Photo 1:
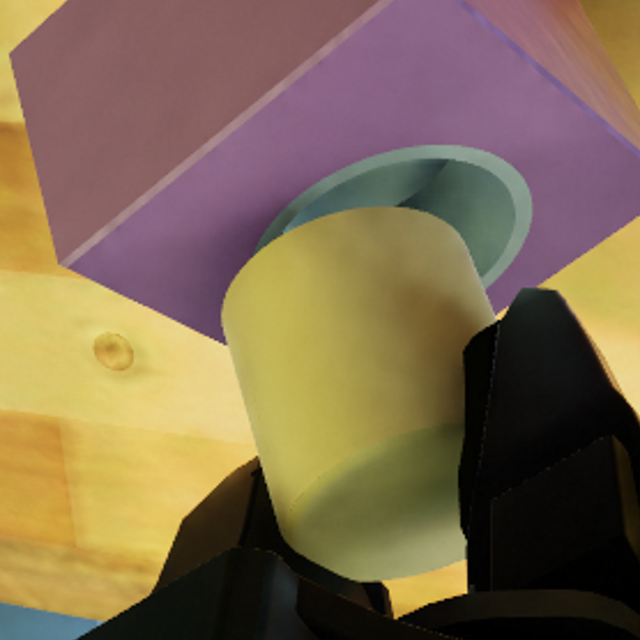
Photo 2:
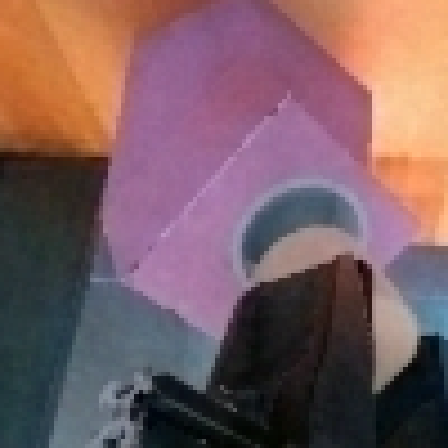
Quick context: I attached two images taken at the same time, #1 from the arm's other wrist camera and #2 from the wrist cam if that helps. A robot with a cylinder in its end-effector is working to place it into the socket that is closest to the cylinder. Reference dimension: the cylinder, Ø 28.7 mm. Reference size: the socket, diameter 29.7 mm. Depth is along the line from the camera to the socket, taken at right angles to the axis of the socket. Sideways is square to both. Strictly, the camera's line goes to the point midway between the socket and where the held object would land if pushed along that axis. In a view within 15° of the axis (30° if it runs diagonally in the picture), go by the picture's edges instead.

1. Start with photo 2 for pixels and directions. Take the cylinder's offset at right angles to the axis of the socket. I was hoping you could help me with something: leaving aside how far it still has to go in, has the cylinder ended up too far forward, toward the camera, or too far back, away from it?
back
